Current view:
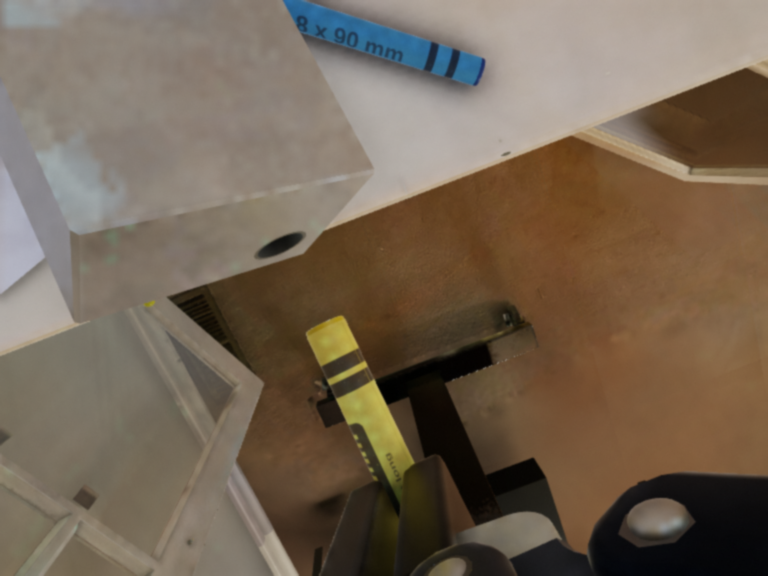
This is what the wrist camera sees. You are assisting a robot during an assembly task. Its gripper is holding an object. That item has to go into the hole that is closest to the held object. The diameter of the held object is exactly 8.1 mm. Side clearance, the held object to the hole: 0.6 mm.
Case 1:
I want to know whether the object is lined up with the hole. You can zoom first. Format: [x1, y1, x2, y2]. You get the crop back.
[180, 140, 510, 470]
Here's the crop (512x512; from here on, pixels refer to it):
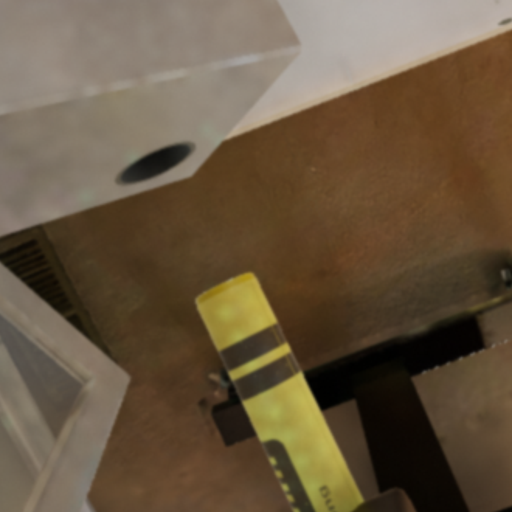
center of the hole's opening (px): (156, 164)
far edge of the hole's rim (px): (161, 173)
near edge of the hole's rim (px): (150, 153)
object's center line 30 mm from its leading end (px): (329, 507)
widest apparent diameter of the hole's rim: 77 px
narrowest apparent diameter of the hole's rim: 22 px
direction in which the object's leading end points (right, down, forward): [-0.44, -0.89, 0.10]
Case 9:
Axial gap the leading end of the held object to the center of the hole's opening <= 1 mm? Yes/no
no
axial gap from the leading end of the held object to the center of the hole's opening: 17 mm
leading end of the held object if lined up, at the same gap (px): (217, 284)
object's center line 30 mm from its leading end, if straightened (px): (335, 505)
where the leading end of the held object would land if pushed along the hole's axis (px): (164, 170)
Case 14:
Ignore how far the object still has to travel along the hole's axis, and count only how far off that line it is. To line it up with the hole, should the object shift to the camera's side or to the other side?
the camera's side
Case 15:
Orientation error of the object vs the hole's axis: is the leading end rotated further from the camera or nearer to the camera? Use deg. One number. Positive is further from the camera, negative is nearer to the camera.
-1
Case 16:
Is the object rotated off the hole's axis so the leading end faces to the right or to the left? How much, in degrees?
right, 1°
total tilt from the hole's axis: 2°
